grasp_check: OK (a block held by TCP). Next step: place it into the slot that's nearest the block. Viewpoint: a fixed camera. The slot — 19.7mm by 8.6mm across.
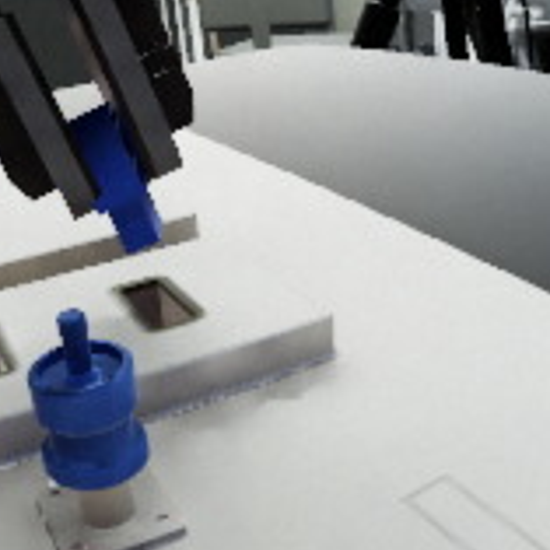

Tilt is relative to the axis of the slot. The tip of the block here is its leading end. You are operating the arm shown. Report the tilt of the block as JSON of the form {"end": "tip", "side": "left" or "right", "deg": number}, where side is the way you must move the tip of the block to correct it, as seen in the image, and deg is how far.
{"end": "tip", "side": "left", "deg": 17}
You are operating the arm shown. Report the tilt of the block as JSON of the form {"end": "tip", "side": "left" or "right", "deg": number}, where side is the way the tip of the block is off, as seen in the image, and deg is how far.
{"end": "tip", "side": "right", "deg": 17}
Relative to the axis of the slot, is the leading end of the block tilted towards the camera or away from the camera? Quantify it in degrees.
9 degrees towards
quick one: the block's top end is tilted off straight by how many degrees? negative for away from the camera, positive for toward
-9°
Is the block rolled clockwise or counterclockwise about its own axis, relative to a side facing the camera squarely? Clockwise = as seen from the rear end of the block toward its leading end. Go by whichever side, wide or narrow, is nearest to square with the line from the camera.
Clockwise
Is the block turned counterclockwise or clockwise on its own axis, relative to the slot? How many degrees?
20 degrees clockwise
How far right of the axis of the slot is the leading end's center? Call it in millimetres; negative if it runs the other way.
0.0
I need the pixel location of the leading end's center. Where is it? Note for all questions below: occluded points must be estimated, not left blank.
[146, 237]
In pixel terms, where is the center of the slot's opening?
[155, 302]
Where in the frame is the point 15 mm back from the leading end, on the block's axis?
[111, 164]
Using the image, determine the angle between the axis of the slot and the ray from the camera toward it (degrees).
64
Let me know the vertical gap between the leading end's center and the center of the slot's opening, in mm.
13.3
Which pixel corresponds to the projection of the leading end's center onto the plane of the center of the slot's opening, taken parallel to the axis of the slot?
[155, 301]
